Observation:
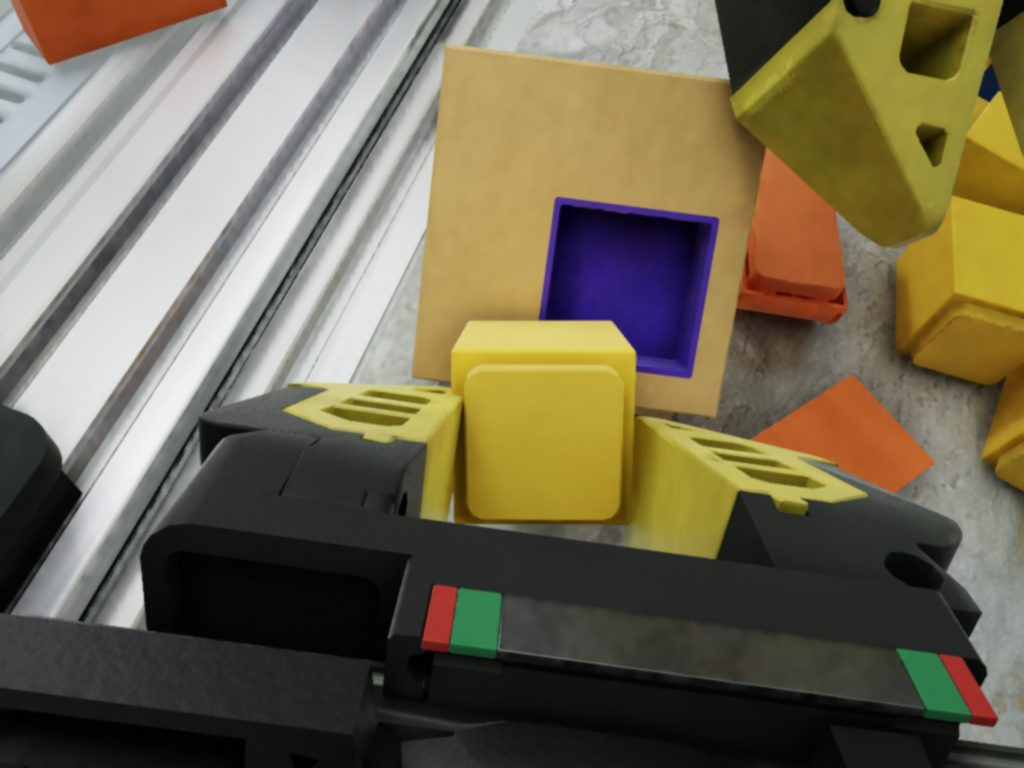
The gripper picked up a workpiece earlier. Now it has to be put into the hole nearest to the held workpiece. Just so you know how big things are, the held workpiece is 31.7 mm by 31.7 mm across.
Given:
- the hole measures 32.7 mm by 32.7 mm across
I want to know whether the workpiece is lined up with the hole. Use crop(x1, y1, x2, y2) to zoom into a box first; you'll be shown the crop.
crop(270, 110, 900, 740)
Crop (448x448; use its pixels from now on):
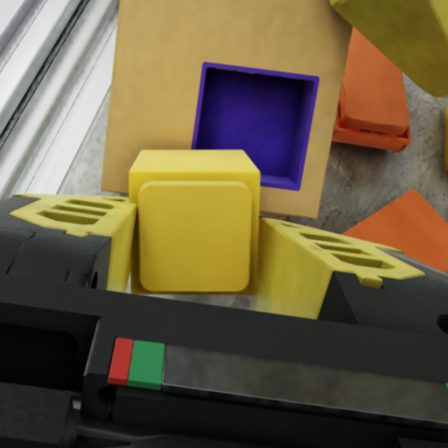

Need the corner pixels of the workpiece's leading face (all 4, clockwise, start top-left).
(140, 149), (244, 149), (241, 249), (141, 248)

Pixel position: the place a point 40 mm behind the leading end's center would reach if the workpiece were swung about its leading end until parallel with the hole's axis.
(191, 235)

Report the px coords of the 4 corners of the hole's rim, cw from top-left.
(206, 66), (314, 80), (296, 186), (192, 172)

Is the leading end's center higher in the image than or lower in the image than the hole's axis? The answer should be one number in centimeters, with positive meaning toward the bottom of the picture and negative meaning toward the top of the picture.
+2.24

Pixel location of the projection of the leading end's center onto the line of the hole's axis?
(253, 128)

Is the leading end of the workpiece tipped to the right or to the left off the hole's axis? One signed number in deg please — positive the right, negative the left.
-1

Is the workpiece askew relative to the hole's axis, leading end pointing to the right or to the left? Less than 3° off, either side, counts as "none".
none

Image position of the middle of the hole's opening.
(252, 127)

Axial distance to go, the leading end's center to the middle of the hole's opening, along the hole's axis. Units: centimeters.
Unclear when looking along the axis: about 0.00 to 1.70 cm. A look from the side would help.

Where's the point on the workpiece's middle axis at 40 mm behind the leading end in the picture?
(194, 236)

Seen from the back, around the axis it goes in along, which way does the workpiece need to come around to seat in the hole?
Clockwise

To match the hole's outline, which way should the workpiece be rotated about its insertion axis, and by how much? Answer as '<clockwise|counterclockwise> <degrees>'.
clockwise 7

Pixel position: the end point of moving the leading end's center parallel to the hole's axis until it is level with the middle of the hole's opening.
(192, 198)

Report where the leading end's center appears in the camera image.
(192, 200)

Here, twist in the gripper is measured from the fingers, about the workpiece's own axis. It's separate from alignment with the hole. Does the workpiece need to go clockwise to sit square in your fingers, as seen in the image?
Yes

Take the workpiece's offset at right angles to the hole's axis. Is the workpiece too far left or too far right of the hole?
left

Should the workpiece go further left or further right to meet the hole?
right
